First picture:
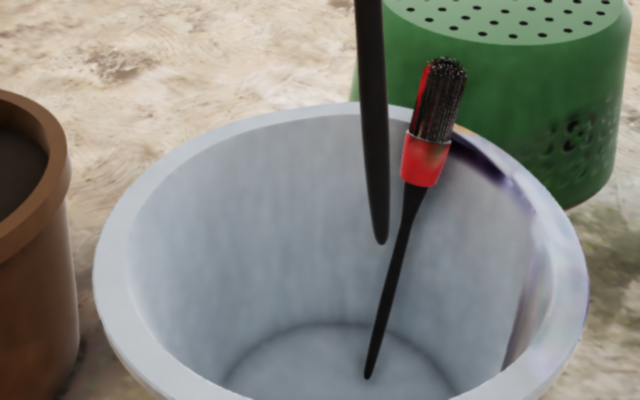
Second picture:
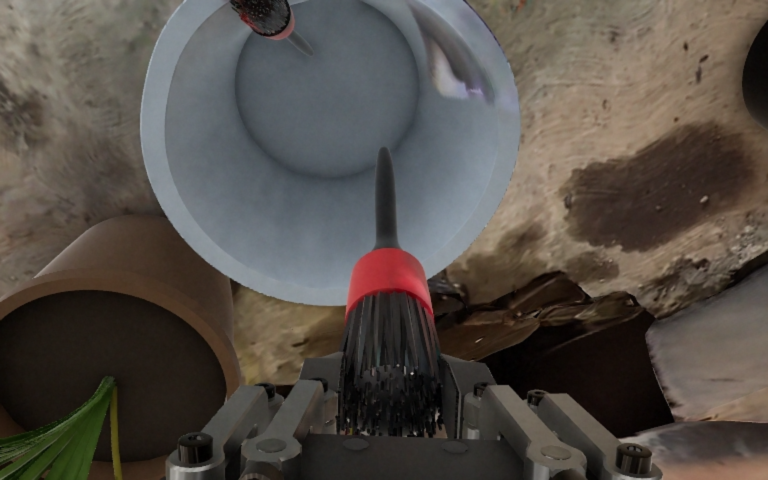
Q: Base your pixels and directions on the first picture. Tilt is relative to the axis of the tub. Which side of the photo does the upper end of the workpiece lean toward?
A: The left.
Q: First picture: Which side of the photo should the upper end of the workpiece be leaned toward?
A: The right.
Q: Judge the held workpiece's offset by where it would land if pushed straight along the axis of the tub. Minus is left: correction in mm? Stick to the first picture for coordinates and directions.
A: -17.7 mm
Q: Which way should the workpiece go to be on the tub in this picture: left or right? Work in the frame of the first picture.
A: left
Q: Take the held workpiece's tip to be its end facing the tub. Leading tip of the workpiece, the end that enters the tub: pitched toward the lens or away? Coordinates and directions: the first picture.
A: Toward the lens
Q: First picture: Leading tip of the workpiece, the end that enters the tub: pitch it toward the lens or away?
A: Away
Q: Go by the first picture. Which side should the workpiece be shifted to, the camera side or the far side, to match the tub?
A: The far side, 21.0 mm.
